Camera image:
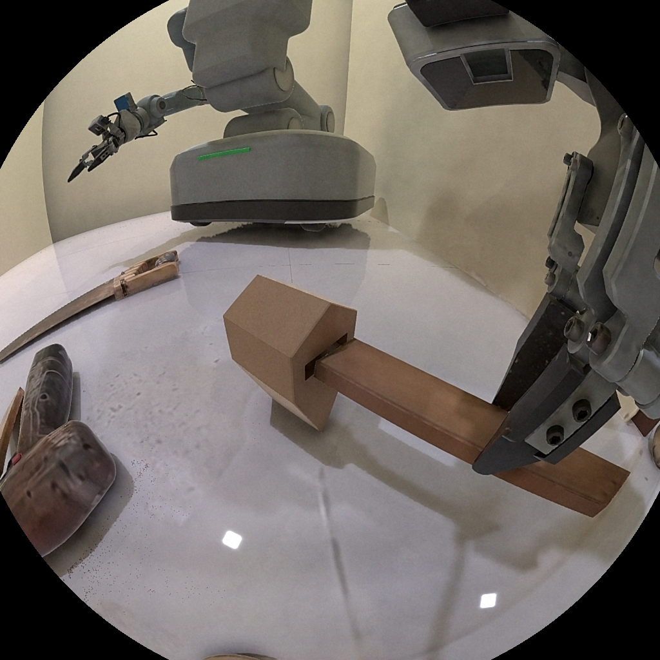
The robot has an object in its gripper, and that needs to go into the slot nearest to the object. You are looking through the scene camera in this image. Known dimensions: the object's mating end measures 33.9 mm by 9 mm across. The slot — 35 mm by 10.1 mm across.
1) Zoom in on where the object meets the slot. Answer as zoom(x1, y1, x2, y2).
zoom(220, 210, 540, 530)
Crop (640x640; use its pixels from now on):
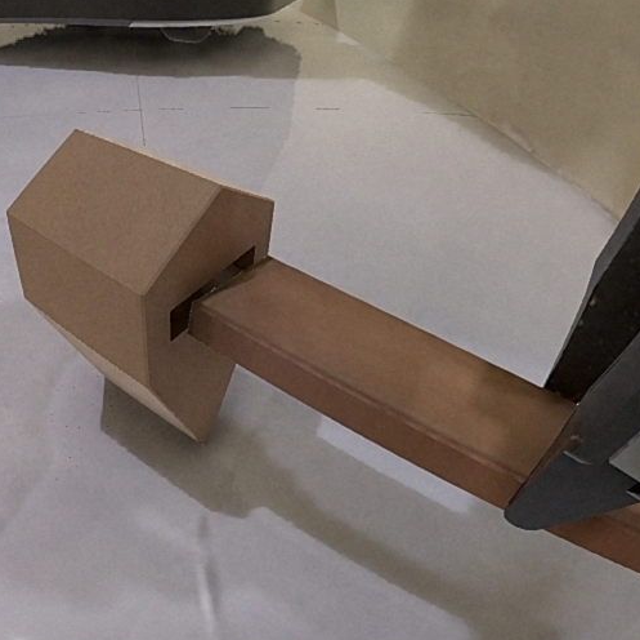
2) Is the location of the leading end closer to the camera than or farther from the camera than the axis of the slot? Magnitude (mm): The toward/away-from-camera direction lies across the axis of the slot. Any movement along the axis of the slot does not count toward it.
Farther, 0.4 mm
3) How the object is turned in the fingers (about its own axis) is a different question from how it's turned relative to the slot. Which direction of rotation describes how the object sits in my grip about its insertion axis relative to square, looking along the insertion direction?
Clockwise
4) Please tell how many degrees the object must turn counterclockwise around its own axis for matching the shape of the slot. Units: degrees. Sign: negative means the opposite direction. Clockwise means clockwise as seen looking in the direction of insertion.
9
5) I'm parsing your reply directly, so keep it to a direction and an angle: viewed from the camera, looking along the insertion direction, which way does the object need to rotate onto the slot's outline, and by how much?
counterclockwise 9°
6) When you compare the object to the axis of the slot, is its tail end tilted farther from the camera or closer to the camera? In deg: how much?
Closer, 1°
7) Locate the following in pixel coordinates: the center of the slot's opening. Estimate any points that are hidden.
(215, 290)
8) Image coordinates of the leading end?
(228, 289)
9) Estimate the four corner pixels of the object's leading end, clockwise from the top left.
(186, 299), (267, 254), (261, 281), (182, 331)
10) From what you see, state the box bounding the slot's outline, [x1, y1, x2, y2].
[169, 244, 255, 342]
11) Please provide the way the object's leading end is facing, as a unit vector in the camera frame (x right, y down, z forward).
[-0.79, -0.38, 0.49]
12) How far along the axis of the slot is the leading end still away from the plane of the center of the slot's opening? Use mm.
2.8 mm
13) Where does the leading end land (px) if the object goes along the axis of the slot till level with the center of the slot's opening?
(219, 285)
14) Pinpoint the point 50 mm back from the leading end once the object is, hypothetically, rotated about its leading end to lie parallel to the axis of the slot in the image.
(411, 381)
